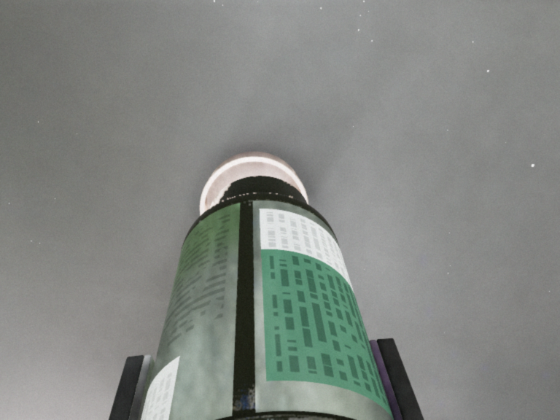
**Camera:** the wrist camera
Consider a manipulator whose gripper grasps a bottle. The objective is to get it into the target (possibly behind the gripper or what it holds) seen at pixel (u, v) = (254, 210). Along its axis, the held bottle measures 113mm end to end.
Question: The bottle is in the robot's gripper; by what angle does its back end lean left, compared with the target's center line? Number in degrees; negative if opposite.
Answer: -1

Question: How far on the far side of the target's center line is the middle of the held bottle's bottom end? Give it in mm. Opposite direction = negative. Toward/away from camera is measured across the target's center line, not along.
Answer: +2.0

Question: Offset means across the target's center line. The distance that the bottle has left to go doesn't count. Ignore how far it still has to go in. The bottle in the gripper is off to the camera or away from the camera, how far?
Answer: Away from the camera, 2.0 mm.

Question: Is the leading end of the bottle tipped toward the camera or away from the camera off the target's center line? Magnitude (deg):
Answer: 15° toward

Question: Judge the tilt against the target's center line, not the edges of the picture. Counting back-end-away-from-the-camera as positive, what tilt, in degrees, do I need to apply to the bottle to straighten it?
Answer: -15 degrees

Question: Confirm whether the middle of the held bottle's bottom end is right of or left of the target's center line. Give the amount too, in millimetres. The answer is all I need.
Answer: 2.3 mm right

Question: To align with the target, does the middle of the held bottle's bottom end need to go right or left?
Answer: left
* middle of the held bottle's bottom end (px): x=259, y=220
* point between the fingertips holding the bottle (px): x=265, y=351
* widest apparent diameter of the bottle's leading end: 102 px
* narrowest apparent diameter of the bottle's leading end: 83 px
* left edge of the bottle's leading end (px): x=208, y=221
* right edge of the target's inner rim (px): x=304, y=210
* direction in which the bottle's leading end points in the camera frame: [-0.07, -0.55, 0.83]
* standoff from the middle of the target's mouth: 8.4 mm
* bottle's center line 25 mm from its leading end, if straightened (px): x=260, y=240
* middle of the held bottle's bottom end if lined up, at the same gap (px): x=254, y=216
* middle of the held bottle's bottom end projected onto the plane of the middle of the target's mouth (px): x=259, y=214
